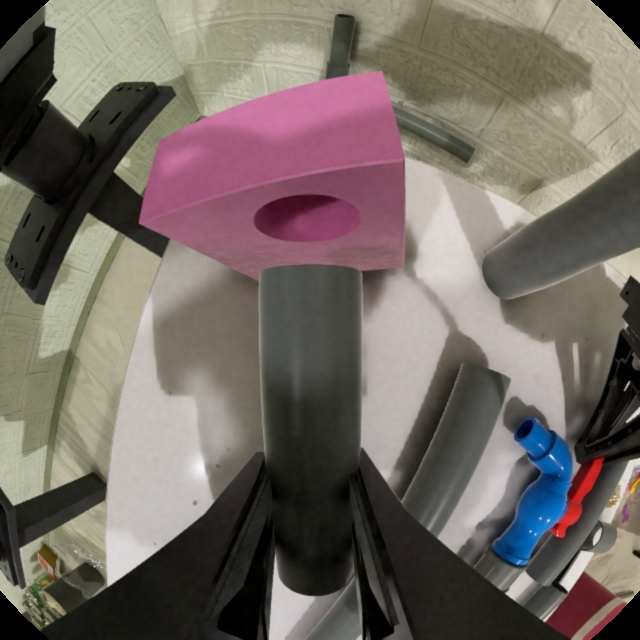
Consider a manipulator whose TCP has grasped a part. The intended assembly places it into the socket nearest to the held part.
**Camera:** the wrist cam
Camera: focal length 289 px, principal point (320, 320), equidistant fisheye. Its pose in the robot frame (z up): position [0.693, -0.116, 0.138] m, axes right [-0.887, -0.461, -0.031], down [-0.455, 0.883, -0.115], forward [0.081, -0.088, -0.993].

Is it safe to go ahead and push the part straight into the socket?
No. Tilt the part's rear end 7.5 degrees toward the camera, pivoting on its leading end. Move the part 2.3 mm away from the camera. Then guide it straight in.

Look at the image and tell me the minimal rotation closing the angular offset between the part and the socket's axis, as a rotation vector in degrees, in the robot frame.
[6, 4, 2]

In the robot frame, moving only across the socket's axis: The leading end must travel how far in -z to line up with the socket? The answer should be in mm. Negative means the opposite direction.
2.3

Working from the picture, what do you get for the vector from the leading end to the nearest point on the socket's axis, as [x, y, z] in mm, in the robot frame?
[0.5, 0.3, -2.3]
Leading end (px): (310, 273)
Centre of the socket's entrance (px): (307, 222)
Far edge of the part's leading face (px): (310, 279)
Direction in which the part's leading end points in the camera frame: [-0.01, -1.00, -0.01]
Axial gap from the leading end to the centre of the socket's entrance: 15.8 mm
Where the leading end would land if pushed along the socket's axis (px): (309, 218)
